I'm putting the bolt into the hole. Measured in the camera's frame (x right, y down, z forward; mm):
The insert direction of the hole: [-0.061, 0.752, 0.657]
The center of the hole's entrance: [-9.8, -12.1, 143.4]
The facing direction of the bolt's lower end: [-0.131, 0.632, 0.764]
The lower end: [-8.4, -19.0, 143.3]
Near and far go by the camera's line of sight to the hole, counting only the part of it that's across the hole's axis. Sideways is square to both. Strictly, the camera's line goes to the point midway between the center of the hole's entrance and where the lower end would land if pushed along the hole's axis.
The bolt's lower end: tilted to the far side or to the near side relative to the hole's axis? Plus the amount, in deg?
far side, 9°
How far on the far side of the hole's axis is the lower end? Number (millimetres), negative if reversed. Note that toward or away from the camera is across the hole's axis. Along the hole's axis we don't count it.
+4.5
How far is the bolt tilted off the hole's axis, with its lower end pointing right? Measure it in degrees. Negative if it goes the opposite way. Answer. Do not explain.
-4
